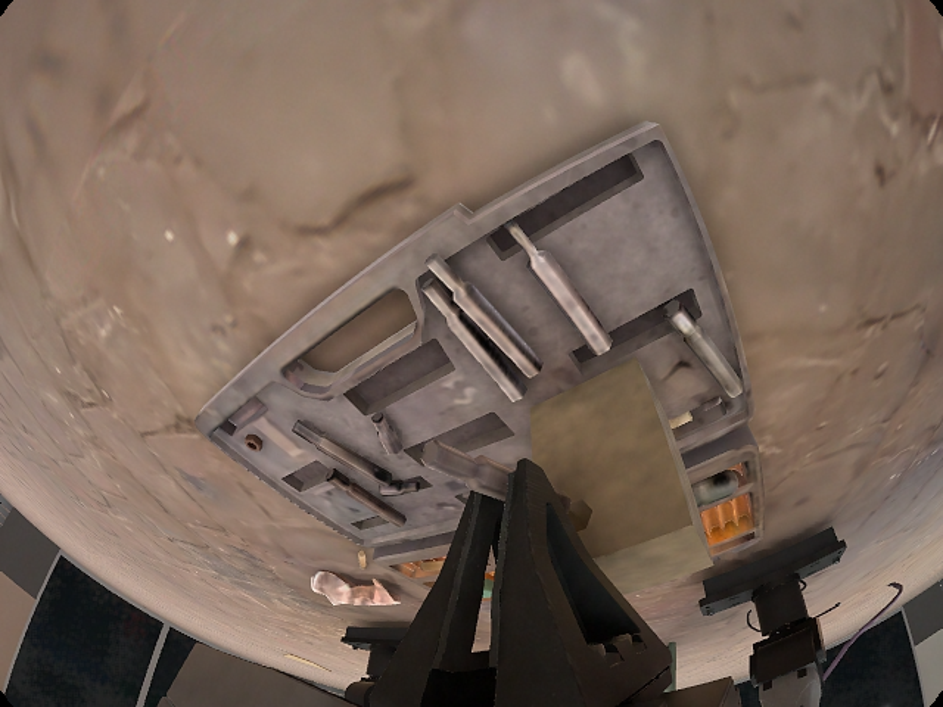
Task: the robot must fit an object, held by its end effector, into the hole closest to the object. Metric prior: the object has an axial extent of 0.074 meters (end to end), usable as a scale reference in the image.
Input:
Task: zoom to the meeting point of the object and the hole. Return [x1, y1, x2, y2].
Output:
[510, 440, 660, 590]
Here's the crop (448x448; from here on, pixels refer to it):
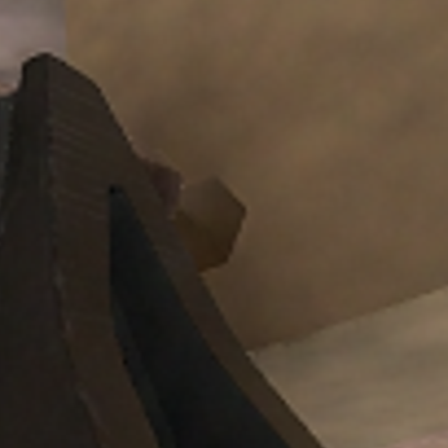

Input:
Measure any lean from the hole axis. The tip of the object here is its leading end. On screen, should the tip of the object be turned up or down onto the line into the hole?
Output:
down

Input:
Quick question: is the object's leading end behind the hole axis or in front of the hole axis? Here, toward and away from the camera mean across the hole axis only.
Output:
behind

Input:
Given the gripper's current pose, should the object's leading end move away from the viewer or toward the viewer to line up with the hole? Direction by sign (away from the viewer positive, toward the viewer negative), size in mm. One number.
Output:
-7.3

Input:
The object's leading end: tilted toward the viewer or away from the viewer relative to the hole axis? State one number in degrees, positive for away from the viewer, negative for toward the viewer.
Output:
11

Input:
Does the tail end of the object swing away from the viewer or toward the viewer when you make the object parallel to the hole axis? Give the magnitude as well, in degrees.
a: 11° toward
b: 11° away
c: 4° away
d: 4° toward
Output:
b

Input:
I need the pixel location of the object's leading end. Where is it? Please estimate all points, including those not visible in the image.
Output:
[151, 191]

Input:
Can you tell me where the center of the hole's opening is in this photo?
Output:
[195, 227]

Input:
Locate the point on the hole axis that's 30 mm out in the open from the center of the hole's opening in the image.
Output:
[85, 126]

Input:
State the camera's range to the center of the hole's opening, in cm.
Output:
16.4 cm

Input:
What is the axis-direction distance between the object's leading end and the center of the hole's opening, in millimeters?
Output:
3.5 mm

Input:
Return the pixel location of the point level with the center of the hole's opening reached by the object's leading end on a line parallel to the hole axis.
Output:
[162, 202]
